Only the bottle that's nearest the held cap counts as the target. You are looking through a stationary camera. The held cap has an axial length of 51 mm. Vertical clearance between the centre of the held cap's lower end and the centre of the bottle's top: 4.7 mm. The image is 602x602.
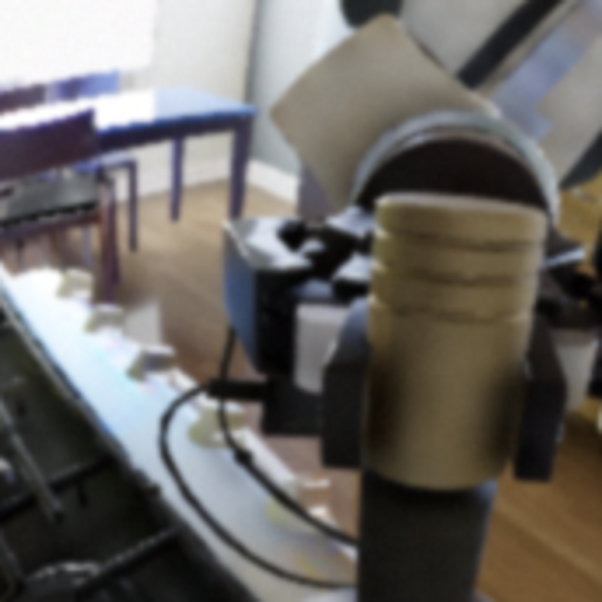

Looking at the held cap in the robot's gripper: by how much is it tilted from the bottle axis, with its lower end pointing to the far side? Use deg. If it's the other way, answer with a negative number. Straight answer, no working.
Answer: -11
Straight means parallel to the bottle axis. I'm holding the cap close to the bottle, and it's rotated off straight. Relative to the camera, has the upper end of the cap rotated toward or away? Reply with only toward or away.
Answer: away
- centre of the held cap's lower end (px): (436, 455)
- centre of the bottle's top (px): (429, 474)
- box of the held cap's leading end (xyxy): [363, 426, 509, 489]
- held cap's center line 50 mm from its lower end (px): (462, 208)
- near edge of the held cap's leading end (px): (430, 489)
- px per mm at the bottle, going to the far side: 3.0
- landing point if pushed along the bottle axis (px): (433, 473)
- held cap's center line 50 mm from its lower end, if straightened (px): (478, 220)
